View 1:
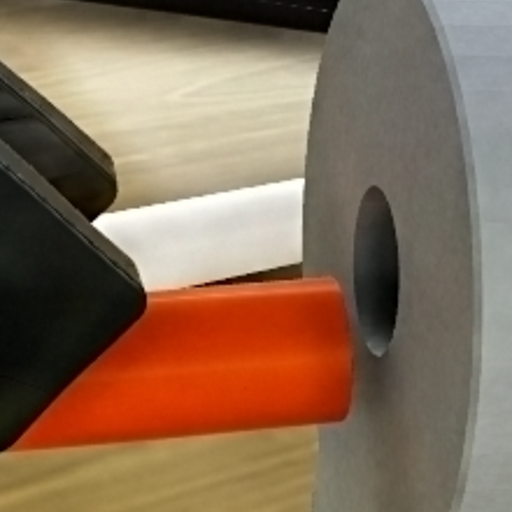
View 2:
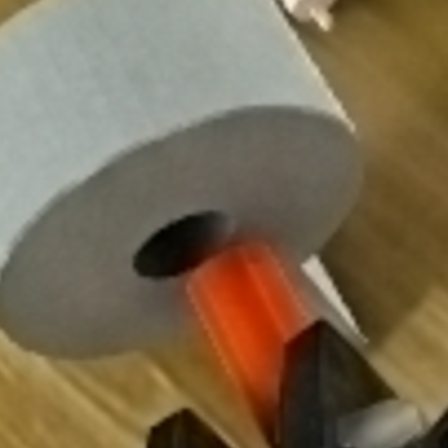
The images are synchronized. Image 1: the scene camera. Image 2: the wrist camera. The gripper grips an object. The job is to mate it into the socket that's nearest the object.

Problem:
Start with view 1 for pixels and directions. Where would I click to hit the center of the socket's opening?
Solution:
(375, 270)
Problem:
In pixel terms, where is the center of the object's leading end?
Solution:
(338, 348)
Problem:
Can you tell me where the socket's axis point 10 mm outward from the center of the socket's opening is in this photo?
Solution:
(277, 273)
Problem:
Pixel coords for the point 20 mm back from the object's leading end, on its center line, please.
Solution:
(136, 366)
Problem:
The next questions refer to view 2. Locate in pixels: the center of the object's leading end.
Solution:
(227, 268)
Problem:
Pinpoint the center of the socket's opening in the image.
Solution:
(184, 246)
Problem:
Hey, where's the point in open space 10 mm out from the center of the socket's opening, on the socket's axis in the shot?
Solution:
(211, 297)
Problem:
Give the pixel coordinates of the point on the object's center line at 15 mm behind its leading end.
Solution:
(269, 347)
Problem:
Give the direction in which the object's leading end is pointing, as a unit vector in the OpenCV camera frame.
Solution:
[-0.45, -0.83, 0.34]
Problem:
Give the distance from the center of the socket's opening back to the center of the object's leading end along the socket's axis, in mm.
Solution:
3.6 mm
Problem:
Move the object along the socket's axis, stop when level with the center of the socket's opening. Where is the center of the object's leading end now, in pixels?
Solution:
(218, 250)
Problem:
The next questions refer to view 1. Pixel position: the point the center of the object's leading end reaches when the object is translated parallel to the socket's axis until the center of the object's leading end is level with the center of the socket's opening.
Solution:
(372, 347)
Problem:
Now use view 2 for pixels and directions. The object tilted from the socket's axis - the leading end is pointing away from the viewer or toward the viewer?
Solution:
Toward
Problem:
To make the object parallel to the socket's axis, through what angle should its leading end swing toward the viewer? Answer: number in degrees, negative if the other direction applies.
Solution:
-3.9
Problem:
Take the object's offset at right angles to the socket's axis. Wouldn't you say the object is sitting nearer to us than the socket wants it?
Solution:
No
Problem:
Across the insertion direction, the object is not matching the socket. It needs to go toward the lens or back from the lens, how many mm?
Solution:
Toward the lens, 6.6 mm.
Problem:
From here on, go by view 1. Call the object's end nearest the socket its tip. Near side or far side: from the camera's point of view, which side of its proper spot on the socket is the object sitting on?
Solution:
Far side
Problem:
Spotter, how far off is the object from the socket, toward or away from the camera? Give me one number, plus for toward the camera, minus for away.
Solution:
-1.9 mm
